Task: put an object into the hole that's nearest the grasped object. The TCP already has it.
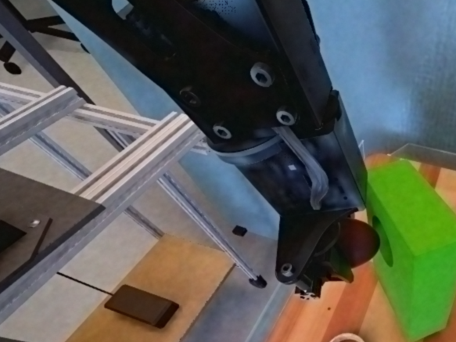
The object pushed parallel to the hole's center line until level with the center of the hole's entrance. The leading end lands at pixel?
(384, 239)

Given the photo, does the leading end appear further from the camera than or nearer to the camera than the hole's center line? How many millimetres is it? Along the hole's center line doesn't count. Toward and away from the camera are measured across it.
Can't tell exactly from this view: probably between 21.0 mm nearer and 6.0 mm nearer. I'd look again from closer, or from another side.

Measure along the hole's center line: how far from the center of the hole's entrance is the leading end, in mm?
3.1 mm

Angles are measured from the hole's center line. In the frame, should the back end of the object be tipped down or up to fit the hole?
down

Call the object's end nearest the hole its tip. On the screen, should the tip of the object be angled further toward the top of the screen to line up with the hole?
Yes

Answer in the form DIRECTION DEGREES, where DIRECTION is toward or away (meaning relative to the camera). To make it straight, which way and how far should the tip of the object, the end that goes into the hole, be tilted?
away 13.0

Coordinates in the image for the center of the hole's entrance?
(382, 241)

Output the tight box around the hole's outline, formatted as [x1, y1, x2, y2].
[372, 215, 393, 267]

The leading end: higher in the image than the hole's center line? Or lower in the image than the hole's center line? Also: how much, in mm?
1.1 mm higher

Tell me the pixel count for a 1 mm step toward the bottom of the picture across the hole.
1.3

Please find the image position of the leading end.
(380, 240)
